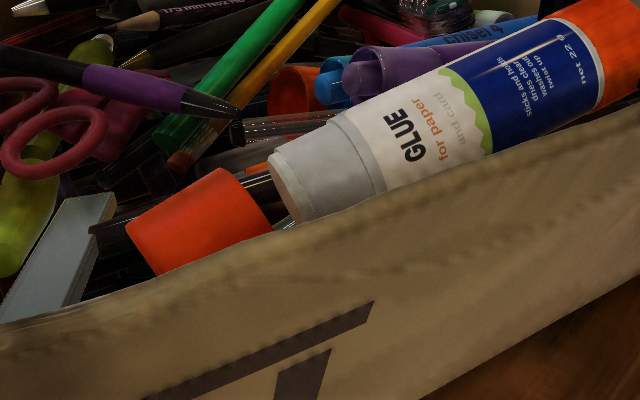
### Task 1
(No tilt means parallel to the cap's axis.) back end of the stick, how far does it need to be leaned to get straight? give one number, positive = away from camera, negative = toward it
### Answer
+6°

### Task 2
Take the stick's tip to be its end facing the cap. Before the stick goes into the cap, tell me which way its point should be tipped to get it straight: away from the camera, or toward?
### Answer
Toward

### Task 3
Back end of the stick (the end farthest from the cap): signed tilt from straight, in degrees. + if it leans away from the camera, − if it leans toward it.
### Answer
-6°

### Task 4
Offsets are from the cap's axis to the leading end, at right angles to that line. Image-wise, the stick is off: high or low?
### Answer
Low

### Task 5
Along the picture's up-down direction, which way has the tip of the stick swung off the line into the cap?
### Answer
Upward

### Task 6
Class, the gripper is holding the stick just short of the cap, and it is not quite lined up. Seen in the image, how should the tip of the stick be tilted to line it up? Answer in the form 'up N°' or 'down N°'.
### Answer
down 7°
